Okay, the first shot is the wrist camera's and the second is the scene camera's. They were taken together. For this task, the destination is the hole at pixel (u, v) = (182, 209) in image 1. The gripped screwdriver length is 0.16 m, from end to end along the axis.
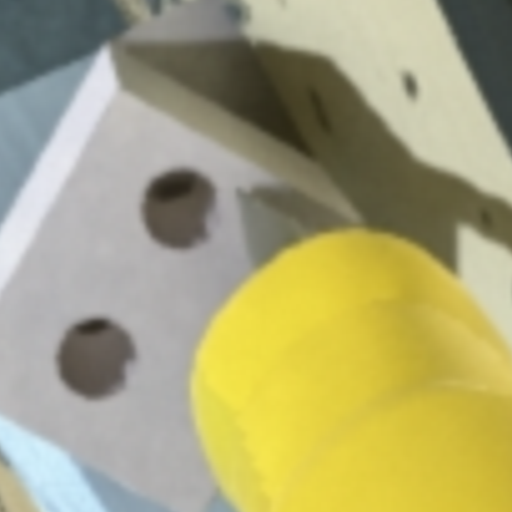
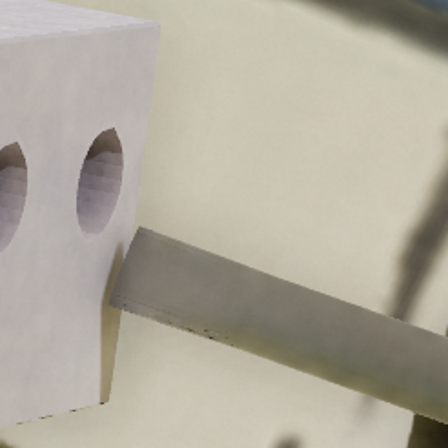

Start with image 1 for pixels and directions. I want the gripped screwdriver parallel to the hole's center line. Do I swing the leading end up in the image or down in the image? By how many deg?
7° down

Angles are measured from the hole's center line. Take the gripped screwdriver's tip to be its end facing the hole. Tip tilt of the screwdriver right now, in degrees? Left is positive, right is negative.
+4°

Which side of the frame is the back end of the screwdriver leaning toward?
Right
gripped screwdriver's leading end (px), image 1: (256, 207)
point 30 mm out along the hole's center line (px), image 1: (203, 268)
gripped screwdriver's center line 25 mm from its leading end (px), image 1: (299, 289)
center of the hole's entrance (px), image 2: (100, 183)
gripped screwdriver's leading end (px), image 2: (124, 265)
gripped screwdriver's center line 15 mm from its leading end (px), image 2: (291, 325)
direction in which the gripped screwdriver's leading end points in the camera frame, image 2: [-0.87, -0.30, 0.39]
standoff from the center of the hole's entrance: 1 mm
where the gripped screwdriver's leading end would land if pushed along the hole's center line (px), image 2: (110, 262)
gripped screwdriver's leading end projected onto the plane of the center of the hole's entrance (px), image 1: (255, 205)
